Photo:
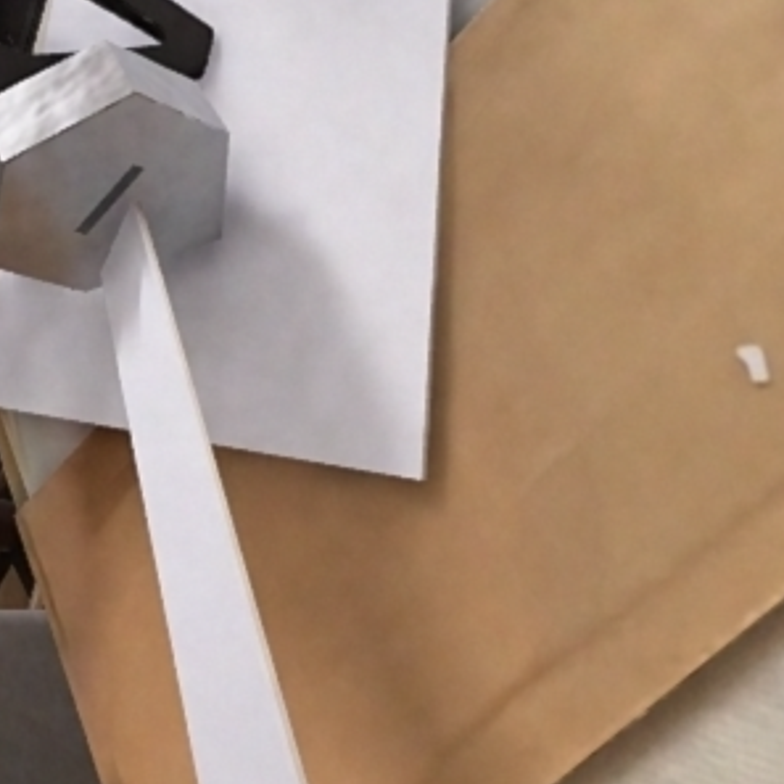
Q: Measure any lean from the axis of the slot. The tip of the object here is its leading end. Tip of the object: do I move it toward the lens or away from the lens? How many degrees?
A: Toward the lens, 21°

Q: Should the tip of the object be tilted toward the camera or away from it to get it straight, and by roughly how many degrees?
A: Toward the camera, 21°

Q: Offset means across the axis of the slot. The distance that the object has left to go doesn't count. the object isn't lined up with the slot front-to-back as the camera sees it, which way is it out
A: back, away from the camera

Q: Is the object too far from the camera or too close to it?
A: Too far from the camera, by 8.7 mm.

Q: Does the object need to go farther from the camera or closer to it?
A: Closer to the camera, by 8.7 mm.

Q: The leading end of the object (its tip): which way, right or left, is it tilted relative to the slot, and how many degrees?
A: Right, 7°

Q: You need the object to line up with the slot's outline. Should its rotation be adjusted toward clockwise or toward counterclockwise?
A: It should be adjusted toward clockwise.

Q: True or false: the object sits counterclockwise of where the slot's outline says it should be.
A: True.

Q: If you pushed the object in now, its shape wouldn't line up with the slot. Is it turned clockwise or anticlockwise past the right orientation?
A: It's turned anticlockwise past it.
